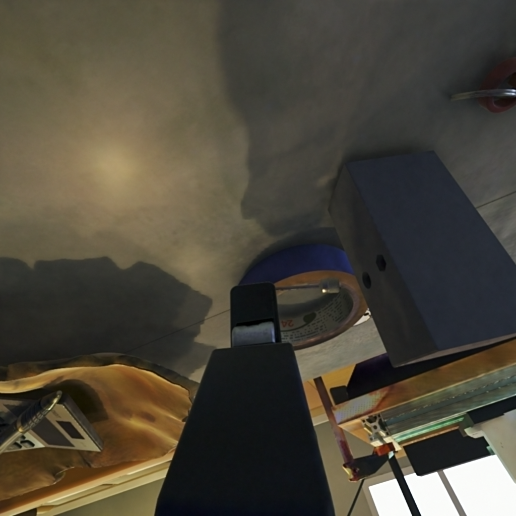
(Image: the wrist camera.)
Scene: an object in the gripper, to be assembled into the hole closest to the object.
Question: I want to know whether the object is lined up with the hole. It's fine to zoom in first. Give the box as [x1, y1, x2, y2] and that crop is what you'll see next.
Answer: [250, 220, 380, 350]
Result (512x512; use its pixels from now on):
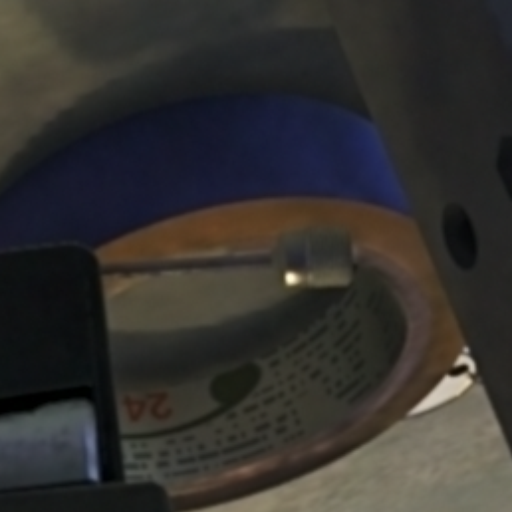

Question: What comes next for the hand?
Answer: Swing the object's back end 7° toward the bottom of the picture and 11° nearer to the camera, pivoting on its leading end. Shift the object 5 mm nearer to the camera. Then push it straight in.

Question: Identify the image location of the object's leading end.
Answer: (347, 255)

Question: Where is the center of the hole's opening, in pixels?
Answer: (459, 236)

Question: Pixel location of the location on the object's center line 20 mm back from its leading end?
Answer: (185, 265)

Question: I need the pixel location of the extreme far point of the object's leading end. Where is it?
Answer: (342, 256)

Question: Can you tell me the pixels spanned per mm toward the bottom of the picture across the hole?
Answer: 8.4

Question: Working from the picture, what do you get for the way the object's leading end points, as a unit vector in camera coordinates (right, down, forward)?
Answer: [0.99, -0.08, -0.09]

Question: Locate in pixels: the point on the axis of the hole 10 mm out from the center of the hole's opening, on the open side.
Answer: (381, 251)

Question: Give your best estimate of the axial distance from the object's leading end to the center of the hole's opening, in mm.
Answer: 12

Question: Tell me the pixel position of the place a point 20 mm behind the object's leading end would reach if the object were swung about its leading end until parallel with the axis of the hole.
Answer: (192, 285)

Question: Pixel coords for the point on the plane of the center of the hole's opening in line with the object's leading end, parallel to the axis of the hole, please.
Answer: (439, 237)
